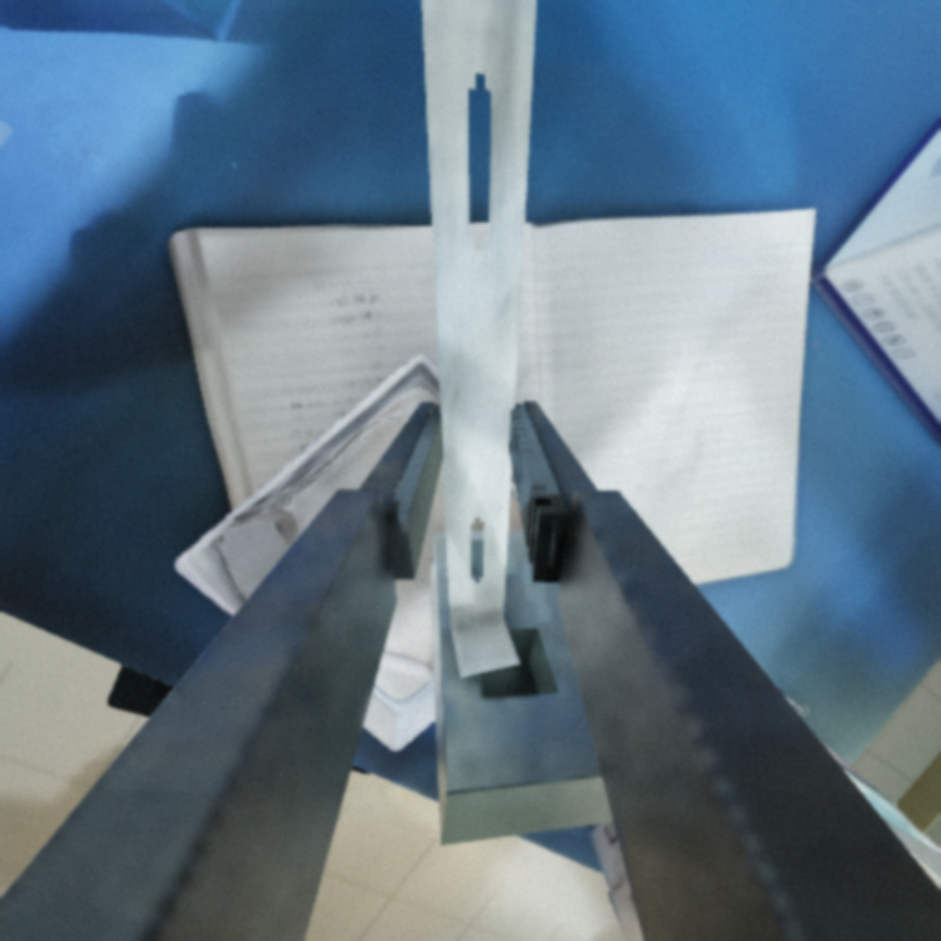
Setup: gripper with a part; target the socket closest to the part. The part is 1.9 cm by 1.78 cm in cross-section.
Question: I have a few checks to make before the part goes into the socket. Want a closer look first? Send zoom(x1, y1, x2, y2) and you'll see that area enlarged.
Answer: zoom(370, 470, 640, 740)
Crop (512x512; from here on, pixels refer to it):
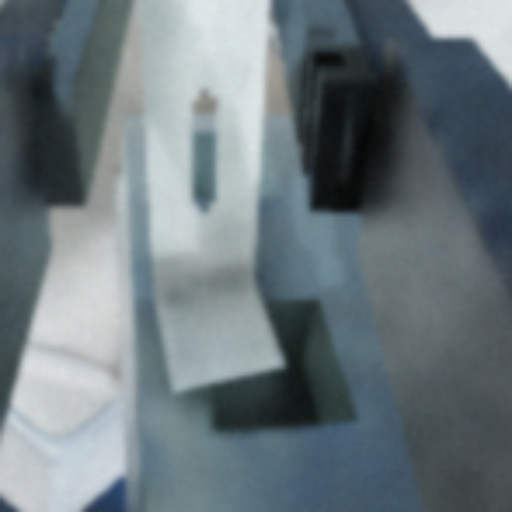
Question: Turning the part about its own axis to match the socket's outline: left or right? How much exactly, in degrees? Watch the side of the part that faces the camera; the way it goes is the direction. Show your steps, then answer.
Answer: Across its leading end, its midline runs from (162, 342) to (267, 320)
Matched to the socket, that would run from (161, 337) to (269, 325)
So it's rolled about 6° right
Answer: left, 6 degrees
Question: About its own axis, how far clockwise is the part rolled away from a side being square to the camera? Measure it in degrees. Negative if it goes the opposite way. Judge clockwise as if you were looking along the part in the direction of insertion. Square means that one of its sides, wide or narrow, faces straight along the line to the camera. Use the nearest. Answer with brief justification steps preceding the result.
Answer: Across its leading end, its midline runs from (162, 342) to (267, 320)
Square to the camera, that would run from (162, 329) to (270, 333)
So it's rolled about 16° counterclockwise
Answer: -16
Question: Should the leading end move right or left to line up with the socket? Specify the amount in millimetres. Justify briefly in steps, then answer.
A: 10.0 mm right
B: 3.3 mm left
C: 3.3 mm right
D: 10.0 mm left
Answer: Leading end at (216, 331), socket at (270, 359)
Gap along the axis ≈ 2.6 mm
Pushed straight in, it lands at (214, 340)
Its miss has a component of 58.2 px left
Scale that way ≈ 5.81 px/mm
Offset = 58.2 / 5.81 = 10.0 mm
Answer: A
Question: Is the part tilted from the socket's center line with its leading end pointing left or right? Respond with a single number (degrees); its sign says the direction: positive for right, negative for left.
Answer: 5
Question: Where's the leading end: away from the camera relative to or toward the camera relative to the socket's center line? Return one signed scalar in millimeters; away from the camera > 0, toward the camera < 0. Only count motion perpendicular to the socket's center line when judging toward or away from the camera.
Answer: 0.6
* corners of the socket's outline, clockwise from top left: (193, 304), (318, 298), (359, 421), (211, 433)
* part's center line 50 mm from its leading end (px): (220, 95)
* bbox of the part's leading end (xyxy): [153, 279, 285, 392]
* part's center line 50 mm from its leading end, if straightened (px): (251, 97)
